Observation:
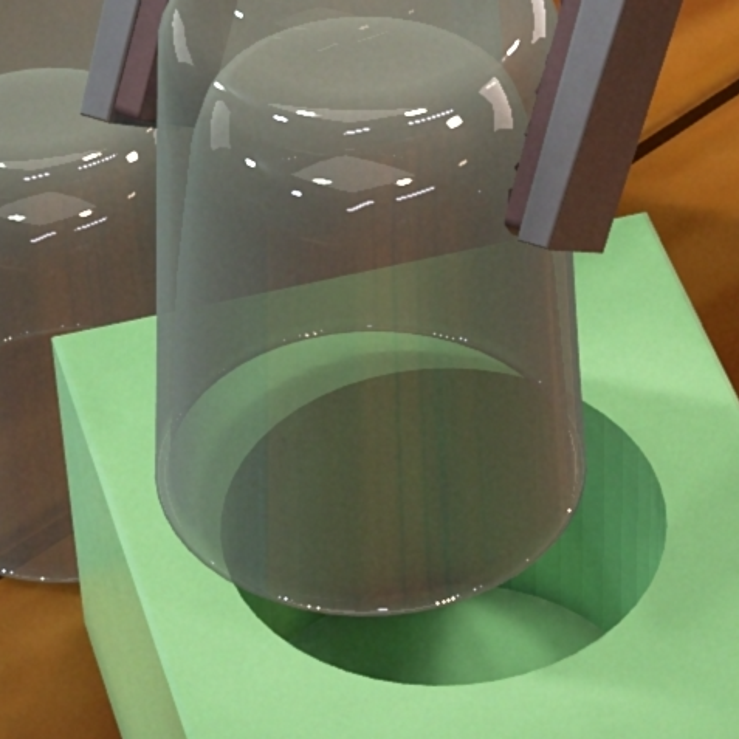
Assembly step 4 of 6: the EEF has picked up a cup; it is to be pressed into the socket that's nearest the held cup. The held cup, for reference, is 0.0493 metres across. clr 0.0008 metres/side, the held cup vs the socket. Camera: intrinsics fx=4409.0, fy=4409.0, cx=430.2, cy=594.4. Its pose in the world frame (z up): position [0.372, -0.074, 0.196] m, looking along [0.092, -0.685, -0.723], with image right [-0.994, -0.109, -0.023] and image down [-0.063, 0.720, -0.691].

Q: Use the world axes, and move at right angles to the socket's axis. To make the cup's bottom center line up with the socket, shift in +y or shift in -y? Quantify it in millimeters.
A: +y, 4 mm
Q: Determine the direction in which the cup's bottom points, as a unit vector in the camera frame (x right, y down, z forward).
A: [0.01, 0.71, 0.70]
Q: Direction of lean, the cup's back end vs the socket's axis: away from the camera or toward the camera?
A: away
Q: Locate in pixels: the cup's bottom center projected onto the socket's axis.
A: (442, 499)
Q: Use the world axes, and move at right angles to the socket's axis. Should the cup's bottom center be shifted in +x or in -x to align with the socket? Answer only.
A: -x
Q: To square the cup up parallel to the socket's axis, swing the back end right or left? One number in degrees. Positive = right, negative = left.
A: -1
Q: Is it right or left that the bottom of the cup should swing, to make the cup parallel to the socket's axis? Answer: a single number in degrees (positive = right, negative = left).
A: 1
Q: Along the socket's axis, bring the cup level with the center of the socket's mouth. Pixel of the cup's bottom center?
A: (371, 491)
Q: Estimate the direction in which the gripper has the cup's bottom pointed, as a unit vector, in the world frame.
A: [0.01, 0.03, -1.00]
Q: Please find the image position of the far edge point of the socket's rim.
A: (436, 368)
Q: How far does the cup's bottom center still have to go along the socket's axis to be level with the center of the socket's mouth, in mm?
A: 4 mm
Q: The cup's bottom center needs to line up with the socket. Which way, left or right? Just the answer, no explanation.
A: right
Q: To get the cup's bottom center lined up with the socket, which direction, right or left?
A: right
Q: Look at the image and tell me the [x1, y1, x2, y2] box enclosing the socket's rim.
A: [220, 367, 667, 686]
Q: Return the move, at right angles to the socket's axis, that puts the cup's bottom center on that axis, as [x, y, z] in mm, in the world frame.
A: [-8.7, 4.1, 0.0]
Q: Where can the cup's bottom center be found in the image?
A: (370, 469)
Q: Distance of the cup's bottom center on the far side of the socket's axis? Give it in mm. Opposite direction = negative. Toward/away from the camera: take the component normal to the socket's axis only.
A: 5
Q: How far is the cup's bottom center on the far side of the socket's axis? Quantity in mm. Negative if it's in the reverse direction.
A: 5
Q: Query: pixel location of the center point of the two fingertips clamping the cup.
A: (345, 174)
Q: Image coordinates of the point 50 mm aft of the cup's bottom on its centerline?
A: (362, 126)
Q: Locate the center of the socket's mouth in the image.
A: (443, 521)
